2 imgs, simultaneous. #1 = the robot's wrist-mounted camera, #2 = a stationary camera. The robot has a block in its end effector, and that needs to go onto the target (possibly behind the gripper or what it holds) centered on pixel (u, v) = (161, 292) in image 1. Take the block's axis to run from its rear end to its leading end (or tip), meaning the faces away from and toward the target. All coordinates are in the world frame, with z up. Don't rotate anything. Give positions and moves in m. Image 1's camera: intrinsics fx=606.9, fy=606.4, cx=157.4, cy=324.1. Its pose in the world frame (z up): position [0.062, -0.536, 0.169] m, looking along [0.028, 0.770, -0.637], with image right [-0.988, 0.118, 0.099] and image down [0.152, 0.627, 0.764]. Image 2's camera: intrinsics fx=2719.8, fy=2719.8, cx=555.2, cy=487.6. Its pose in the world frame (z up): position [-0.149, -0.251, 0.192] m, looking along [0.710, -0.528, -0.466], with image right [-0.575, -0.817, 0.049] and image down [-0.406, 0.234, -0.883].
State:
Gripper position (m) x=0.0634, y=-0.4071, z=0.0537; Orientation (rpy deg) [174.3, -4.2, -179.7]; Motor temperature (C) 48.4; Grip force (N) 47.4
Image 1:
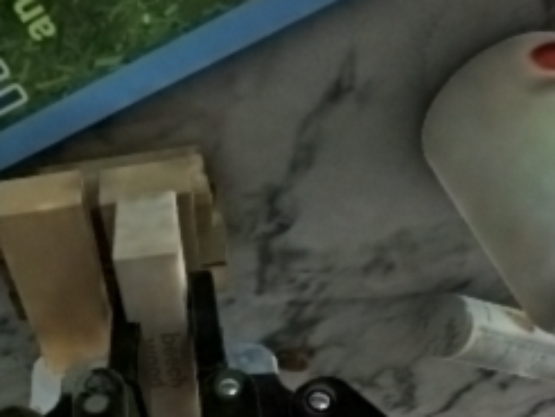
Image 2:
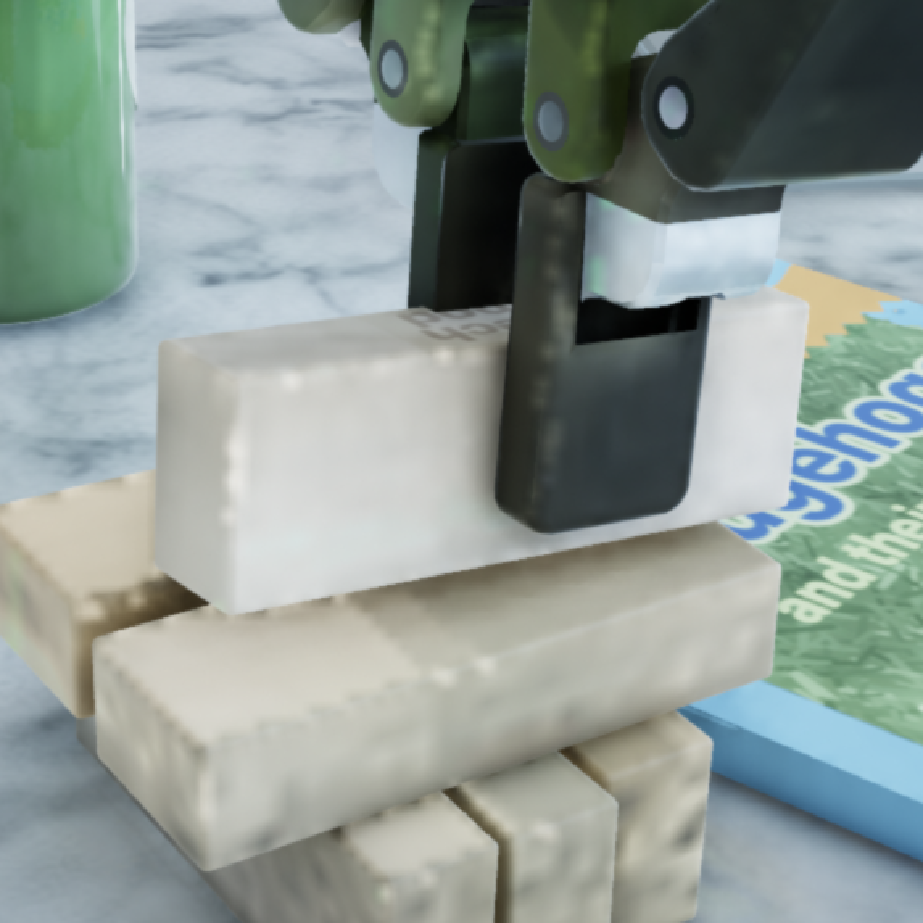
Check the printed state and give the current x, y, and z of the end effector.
x=0.0634, y=-0.4071, z=0.0537
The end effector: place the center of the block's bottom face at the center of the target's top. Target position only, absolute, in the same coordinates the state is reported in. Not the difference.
x=0.0638, y=-0.4026, z=0.0470
